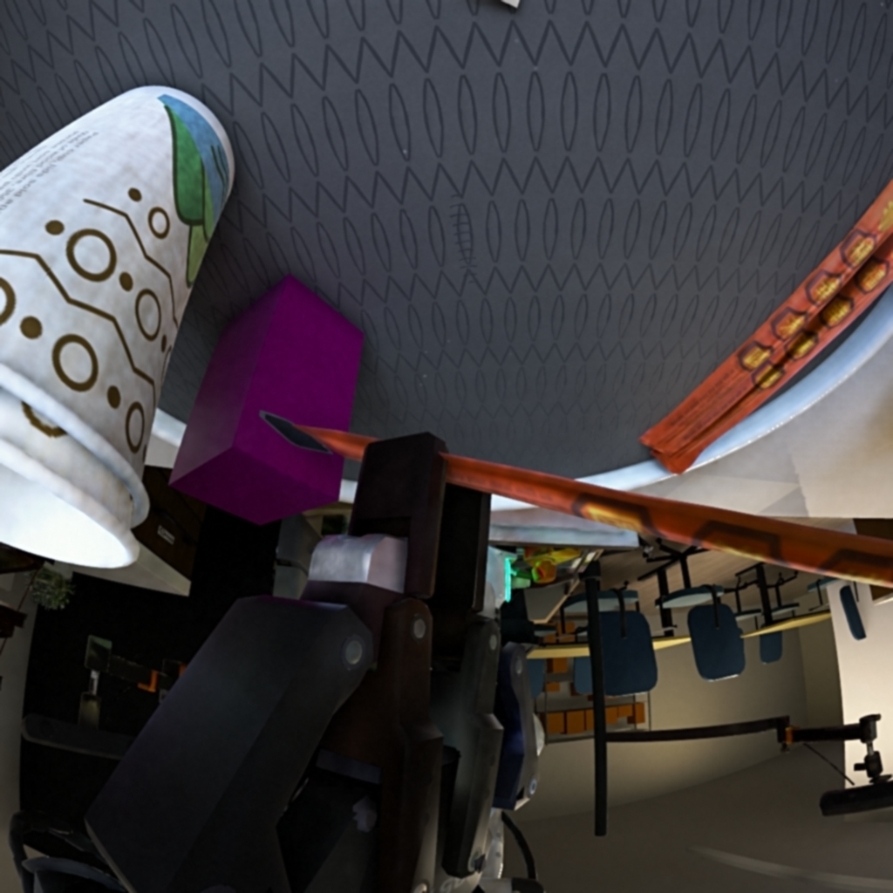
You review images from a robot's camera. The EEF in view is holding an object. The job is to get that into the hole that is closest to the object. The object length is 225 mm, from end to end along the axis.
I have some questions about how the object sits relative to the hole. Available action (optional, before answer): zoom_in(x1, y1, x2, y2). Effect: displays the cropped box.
zoom_in(160, 160, 550, 550)
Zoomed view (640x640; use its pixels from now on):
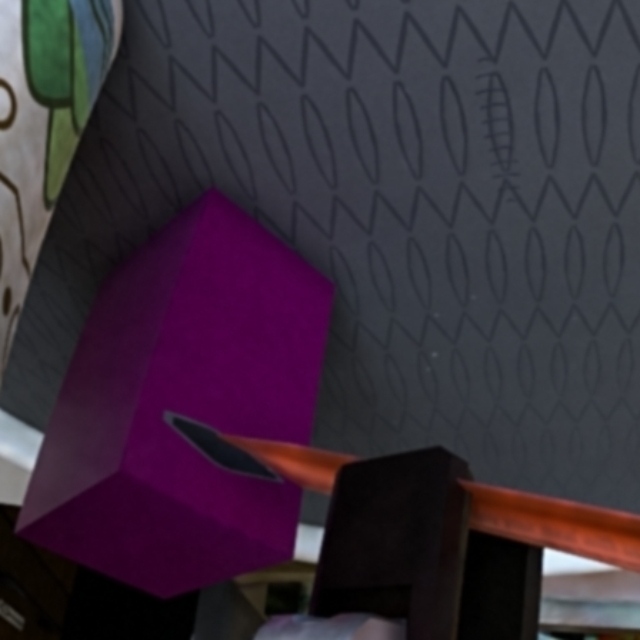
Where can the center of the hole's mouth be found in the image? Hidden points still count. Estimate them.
(226, 453)
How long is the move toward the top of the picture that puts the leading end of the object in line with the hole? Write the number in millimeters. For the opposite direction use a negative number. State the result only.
4.6
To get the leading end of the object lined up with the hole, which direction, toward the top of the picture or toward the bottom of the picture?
up
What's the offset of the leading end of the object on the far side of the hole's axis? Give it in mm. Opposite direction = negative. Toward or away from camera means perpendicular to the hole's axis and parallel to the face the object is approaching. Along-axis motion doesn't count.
3.4
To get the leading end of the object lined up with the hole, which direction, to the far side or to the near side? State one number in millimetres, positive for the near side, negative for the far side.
3.4
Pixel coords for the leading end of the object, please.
(260, 461)
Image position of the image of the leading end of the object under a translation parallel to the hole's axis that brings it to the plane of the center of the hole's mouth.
(246, 468)
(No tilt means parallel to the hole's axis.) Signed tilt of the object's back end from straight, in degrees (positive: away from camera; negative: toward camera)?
-14°
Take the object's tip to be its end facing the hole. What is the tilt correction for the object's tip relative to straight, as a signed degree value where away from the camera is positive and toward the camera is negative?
-14°
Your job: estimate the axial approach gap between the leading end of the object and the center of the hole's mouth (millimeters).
4.8
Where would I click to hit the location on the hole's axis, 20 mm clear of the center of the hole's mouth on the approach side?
(291, 421)
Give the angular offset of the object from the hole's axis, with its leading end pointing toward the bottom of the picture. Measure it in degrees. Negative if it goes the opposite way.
-22
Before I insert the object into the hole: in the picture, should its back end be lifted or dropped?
Lifted
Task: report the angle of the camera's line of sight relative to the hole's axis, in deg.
43
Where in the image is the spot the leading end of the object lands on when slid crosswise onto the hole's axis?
(240, 445)
